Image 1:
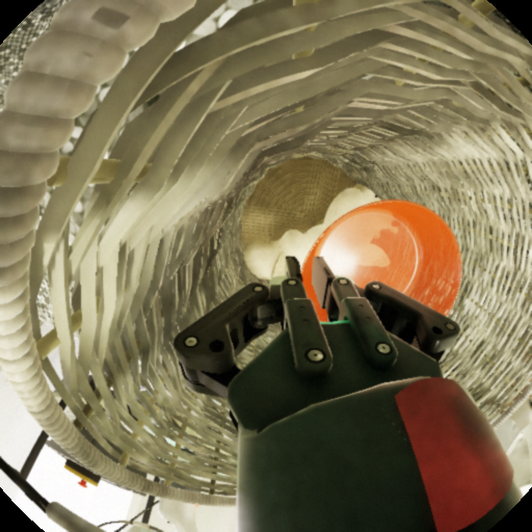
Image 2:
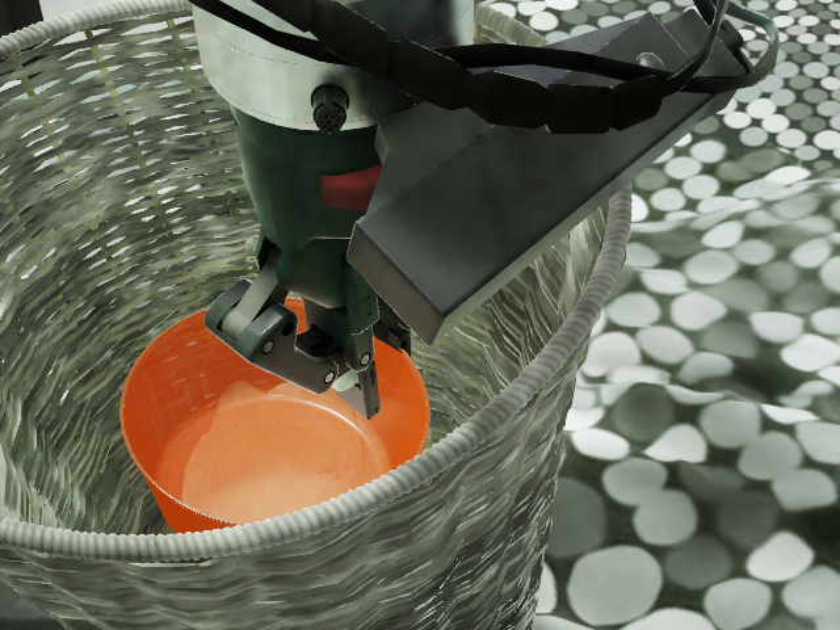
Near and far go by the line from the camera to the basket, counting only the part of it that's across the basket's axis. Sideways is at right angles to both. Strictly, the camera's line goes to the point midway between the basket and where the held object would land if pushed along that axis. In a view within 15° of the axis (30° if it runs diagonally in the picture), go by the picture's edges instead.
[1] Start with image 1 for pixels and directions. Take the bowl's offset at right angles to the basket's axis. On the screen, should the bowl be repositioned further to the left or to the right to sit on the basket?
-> It should be repositioned further to the left.
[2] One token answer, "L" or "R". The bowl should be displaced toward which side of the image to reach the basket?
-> L
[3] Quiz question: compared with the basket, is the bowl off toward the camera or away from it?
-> Toward it
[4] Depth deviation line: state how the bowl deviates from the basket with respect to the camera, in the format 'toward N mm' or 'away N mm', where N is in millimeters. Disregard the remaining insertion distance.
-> toward 1 mm
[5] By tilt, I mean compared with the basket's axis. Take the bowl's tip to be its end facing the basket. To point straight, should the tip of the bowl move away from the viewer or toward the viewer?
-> toward
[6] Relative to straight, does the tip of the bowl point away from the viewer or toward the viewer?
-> away
